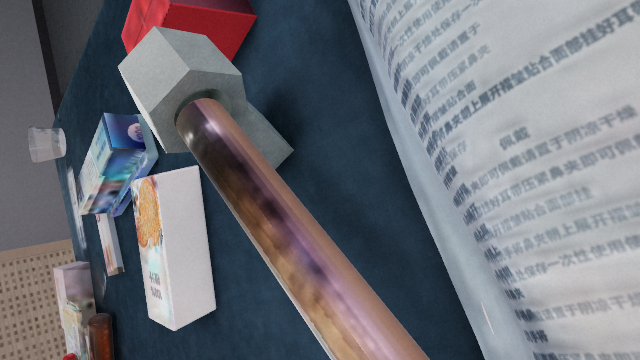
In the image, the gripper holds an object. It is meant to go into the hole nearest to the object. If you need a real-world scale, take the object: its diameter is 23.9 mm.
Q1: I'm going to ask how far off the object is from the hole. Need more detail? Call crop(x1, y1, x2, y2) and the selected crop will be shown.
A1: crop(100, 50, 330, 280)
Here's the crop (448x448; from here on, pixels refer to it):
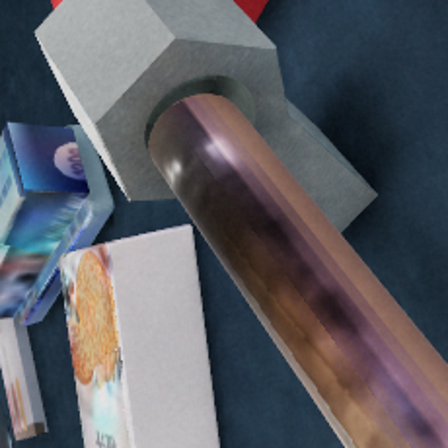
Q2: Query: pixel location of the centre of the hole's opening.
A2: (202, 126)
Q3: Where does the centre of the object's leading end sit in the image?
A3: (195, 133)
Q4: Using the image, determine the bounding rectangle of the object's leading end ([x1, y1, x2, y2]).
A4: [146, 91, 240, 173]
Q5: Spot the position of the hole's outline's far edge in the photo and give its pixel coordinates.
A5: (227, 159)
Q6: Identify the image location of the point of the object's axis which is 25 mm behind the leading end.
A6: (241, 196)
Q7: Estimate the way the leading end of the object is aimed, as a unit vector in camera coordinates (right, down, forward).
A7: [-0.58, -0.65, 0.50]
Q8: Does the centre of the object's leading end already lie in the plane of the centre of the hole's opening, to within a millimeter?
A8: yes
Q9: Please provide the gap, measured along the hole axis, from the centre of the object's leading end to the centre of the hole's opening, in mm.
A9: 0.4
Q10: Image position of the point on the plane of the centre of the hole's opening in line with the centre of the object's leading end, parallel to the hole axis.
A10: (194, 132)
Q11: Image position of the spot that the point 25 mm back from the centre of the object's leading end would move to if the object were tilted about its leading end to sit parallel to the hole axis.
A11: (242, 197)
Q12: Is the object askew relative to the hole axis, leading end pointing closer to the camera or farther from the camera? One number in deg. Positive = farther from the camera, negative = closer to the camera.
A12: +1
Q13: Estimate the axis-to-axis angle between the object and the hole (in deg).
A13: 1
